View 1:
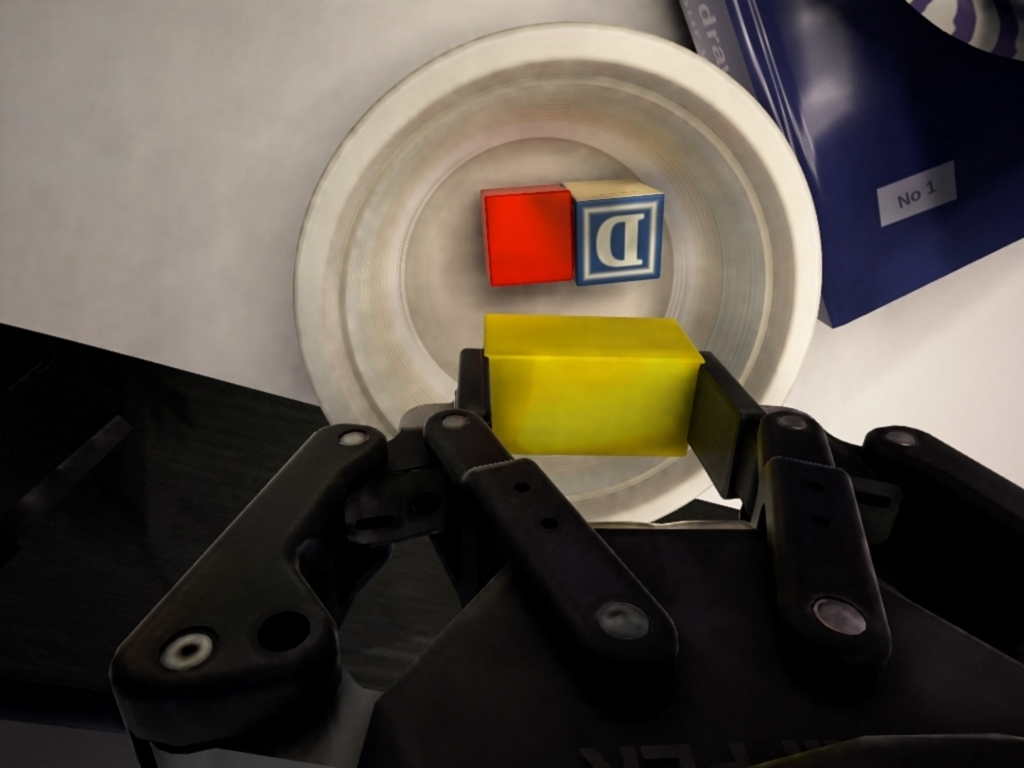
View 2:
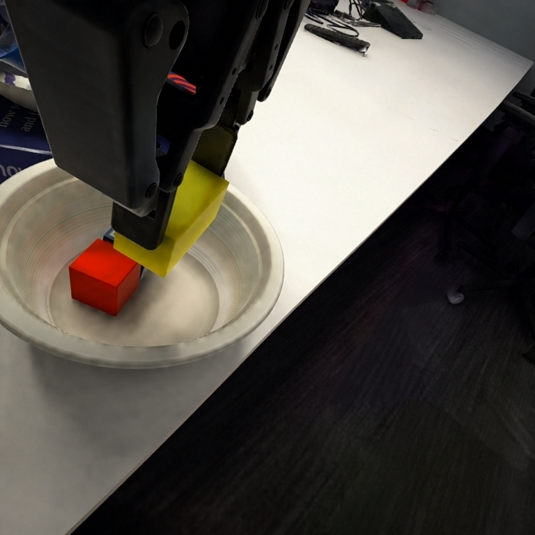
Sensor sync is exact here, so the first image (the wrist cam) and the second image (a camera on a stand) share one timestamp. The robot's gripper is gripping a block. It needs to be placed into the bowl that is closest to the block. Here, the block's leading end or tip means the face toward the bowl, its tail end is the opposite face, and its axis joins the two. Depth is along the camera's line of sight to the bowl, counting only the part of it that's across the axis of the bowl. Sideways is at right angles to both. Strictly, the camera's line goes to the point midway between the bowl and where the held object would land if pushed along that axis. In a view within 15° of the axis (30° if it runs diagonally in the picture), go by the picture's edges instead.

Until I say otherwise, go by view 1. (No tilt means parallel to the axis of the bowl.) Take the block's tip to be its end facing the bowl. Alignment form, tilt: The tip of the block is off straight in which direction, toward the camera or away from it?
The tip is off straight by 3° toward the camera.
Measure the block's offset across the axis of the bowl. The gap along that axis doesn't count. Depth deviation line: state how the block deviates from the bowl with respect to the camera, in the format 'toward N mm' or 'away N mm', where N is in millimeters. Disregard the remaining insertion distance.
away 10.3 mm
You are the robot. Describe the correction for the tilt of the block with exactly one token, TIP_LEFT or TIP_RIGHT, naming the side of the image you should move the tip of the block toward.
TIP_LEFT
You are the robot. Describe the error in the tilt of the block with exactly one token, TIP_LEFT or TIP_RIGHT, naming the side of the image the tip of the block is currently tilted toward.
TIP_RIGHT
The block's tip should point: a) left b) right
a
